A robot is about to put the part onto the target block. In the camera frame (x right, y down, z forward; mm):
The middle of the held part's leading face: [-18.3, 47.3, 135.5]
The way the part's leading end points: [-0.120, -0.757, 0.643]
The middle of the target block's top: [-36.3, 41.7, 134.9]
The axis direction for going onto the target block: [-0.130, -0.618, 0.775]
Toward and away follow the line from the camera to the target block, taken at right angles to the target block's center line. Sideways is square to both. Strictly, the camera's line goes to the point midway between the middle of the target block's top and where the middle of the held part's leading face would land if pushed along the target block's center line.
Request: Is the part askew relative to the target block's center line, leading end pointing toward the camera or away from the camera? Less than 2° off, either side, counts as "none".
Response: toward

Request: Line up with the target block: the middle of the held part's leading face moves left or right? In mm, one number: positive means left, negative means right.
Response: 17.9

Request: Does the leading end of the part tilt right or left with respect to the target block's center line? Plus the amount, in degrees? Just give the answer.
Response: 1° left

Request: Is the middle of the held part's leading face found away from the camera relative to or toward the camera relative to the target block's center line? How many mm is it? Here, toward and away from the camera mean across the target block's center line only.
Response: 2.3 mm away
